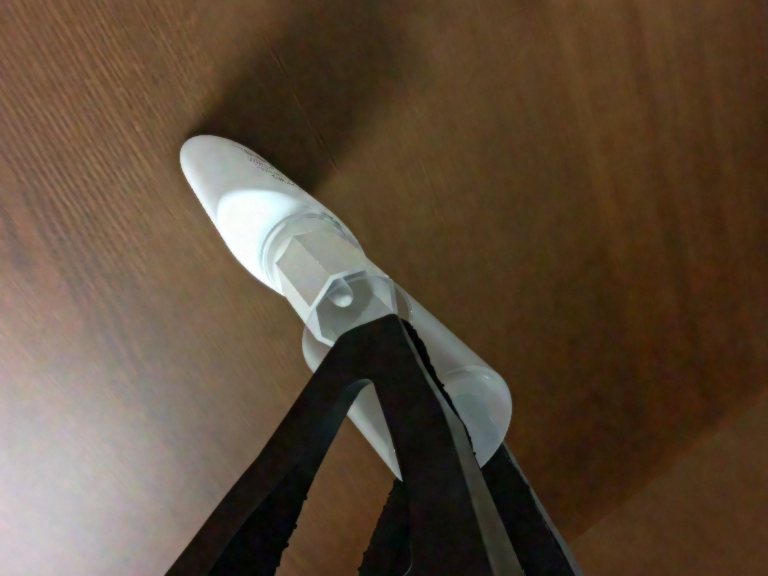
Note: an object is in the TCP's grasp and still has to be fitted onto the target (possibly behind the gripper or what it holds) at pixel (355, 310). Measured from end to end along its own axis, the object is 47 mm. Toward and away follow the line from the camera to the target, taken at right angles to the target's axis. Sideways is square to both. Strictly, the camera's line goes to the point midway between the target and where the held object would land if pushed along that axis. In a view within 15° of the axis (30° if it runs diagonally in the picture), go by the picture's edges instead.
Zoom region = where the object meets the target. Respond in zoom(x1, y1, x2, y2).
zoom(220, 240, 440, 460)
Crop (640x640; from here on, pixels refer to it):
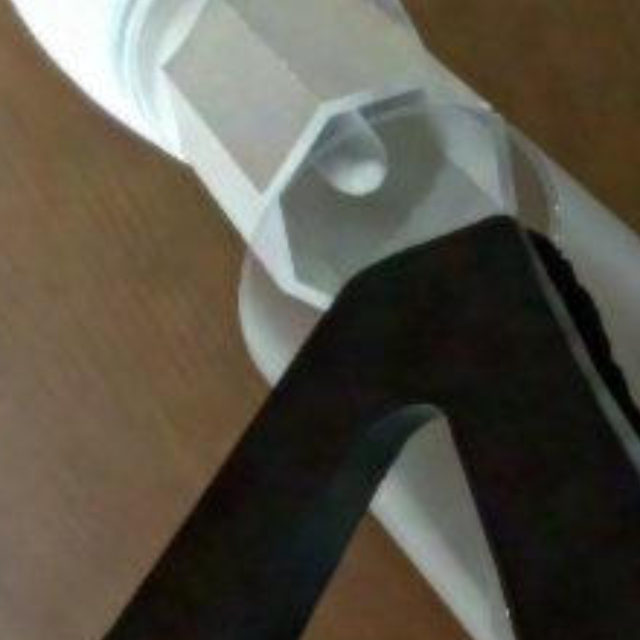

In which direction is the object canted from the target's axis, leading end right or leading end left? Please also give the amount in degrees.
1° left

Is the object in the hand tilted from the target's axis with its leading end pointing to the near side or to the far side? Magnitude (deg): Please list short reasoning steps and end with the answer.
Leading end at [404, 265]
10 mm back along its center line: [454, 317]
If it were straight, that would be at [447, 314]
The difference has a component of 7.1 px to the far side
At about 9.5 px/mm, that's 7.1 / 9.5 = 0.7 mm
Its tail end leans asin(0.7 / 10) = 4° that way, so its leading end points to the near side
Answer: 4° to the near side

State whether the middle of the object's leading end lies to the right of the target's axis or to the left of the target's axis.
Left
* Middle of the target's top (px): [394, 203]
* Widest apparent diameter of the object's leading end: 354 px
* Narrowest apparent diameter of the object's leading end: 276 px
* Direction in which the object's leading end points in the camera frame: [-0.46, -0.40, 0.80]
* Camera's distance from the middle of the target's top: 18.3 cm
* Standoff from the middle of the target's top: 9.0 mm
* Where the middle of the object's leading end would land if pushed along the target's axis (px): [369, 224]
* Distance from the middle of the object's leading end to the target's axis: 3.0 mm
